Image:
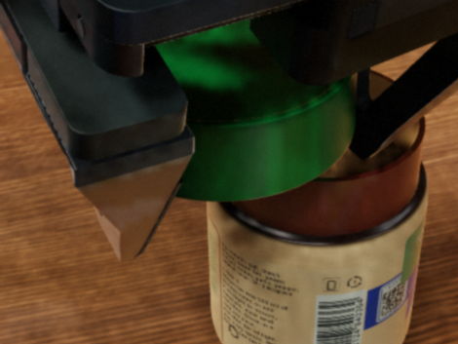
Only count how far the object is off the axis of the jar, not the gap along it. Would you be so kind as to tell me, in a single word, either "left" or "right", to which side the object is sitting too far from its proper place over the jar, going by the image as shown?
left
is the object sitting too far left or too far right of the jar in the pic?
too far left
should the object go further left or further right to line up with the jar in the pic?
further right
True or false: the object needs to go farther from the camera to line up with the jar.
True
